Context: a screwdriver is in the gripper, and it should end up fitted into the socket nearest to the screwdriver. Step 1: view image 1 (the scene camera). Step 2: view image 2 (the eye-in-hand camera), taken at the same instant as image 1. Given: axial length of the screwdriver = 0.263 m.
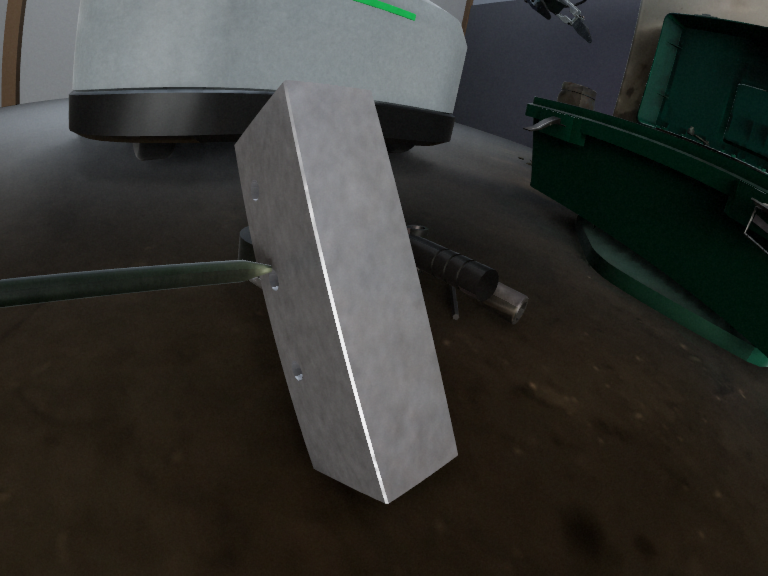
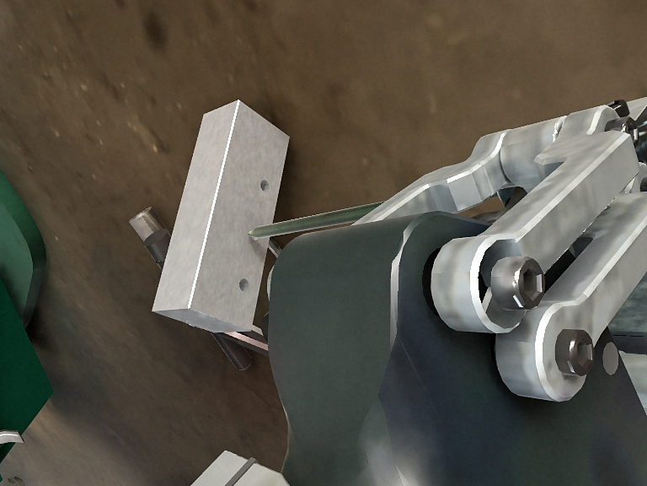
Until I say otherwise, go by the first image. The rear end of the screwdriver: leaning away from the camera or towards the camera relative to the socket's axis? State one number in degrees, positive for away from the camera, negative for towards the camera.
-8
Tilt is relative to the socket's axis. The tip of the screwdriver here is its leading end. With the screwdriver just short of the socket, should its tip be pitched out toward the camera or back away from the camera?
Out toward the camera
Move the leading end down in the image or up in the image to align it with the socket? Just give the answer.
Down
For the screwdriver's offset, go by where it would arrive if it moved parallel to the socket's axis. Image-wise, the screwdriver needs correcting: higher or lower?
Lower
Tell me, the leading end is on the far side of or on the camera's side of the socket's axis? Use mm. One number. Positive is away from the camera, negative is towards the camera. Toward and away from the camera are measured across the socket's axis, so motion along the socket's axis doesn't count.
-5.4
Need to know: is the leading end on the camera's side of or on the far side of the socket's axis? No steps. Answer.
Camera's side
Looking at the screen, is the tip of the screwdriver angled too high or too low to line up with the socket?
Too low
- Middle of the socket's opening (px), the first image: [273, 279]
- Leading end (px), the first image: [270, 268]
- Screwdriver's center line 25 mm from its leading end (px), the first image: [187, 275]
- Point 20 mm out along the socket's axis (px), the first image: [210, 293]
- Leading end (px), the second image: [249, 234]
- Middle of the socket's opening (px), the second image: [254, 233]
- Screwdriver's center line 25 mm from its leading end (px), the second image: [278, 228]
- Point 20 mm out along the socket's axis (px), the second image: [282, 228]
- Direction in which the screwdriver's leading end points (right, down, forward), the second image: [-0.65, 0.09, 0.76]
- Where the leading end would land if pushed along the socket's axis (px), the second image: [245, 234]
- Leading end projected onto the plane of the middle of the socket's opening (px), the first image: [279, 267]
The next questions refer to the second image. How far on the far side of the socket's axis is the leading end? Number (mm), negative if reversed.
-6.4
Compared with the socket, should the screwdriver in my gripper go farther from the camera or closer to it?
It should go farther from the camera.
